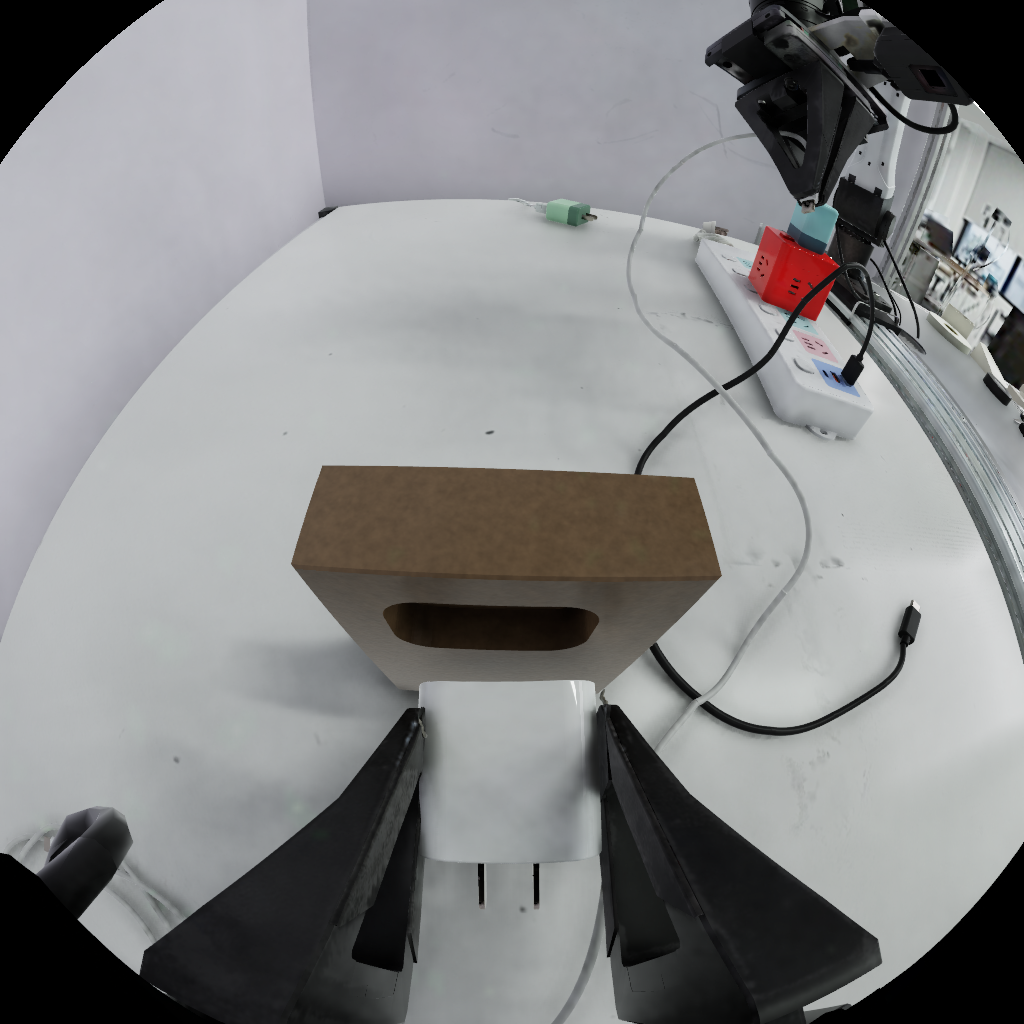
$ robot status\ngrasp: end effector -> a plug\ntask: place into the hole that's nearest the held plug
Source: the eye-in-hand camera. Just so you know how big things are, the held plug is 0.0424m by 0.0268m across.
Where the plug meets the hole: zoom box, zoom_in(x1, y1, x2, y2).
zoom_in(160, 450, 710, 1000)
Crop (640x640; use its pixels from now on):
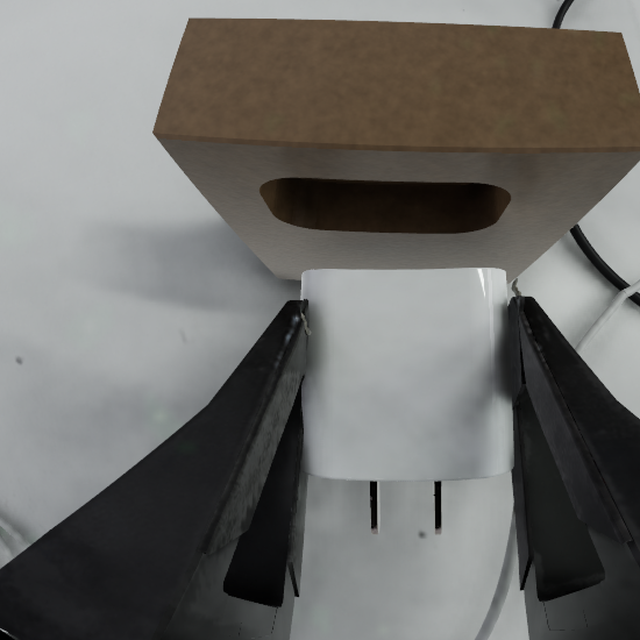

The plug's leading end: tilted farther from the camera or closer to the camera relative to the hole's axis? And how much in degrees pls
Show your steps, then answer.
Leading end at (404, 279)
50 mm back along its center line: (406, 500)
If it were straight, that would be at (402, 504)
The difference has a component of 3.1 px farther from the camera
At about 1.08 px/mm, that's 3.1 / 1.08 = 2.9 mm
Its tail end leans asin(2.9 / 50) = 3° that way, so its leading end points closer to the camera
Answer: 3° closer

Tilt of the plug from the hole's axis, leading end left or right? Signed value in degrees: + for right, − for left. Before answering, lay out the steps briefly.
Leading end at (404, 279)
50 mm back along its center line: (406, 500)
If it were straight, that would be at (402, 504)
The difference has a component of 4.2 px right
At about 4.98 px/mm, that's 4.2 / 4.98 = 0.8 mm
Its tail end leans asin(0.8 / 50) = 1° that way, so its leading end points left
Answer: -1

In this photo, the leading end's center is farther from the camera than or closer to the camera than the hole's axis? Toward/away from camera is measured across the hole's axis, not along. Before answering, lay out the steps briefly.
Leading end at (404, 279), hole at (384, 210)
Gap along the axis ≈ 7.6 mm
Pushed straight in, it lands at (404, 246)
Its miss has a component of 34.7 px farther from the camera
Scale that way ≈ 1.45 px/mm
Offset = 34.7 / 1.45 = 23.9 mm
Answer: farther

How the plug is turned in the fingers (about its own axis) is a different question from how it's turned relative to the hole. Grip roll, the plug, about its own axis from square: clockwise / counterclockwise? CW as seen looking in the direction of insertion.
counterclockwise

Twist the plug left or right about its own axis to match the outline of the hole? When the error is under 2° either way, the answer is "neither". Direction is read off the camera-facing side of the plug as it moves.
right

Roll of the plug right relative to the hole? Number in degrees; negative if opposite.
-4
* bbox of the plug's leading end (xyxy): [302, 267, 505, 286]
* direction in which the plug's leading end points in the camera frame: [-0.01, -0.85, 0.53]
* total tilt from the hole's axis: 3°
